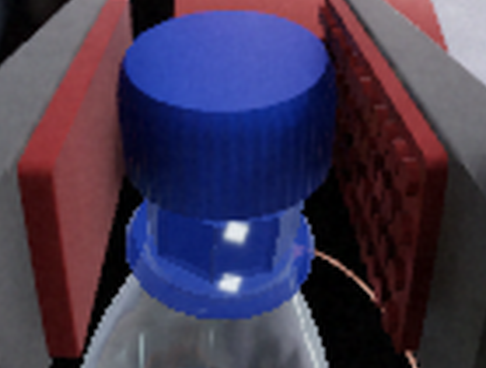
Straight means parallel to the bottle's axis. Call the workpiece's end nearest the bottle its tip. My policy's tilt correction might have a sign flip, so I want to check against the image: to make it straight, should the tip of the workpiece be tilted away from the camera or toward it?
The tip should be tilted away from the camera.

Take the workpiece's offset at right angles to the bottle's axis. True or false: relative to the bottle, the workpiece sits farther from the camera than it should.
False

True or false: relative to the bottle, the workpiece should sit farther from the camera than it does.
True

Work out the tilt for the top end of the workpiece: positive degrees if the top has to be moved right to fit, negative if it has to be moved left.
+5°
